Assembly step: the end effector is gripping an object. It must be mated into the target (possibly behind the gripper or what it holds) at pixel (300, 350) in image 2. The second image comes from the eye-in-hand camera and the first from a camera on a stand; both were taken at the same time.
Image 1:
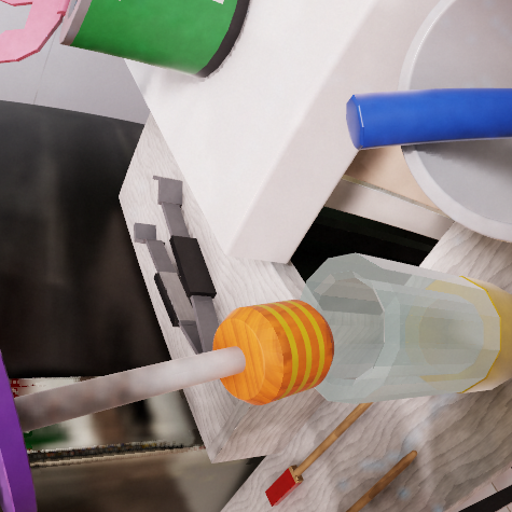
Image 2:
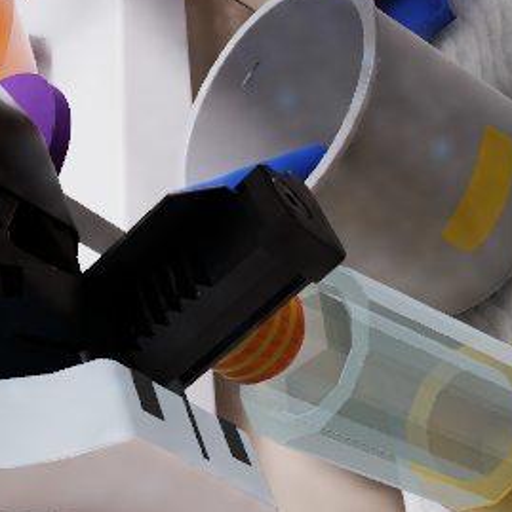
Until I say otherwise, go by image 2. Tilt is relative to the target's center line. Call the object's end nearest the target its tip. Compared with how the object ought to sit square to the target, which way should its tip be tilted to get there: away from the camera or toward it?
Toward it

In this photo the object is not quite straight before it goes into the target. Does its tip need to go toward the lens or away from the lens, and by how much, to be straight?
Toward the lens, 10°

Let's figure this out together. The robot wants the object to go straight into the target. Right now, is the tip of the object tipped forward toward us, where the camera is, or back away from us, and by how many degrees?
Back away from us, 10 degrees.

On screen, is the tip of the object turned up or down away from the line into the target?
down

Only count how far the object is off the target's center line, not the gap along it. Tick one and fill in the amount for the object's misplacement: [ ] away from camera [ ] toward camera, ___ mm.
Toward camera, 4.6 mm

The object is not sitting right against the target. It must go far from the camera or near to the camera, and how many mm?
Far from the camera, by 4.6 mm.

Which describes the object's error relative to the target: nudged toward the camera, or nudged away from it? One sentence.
It's nudged toward the camera.
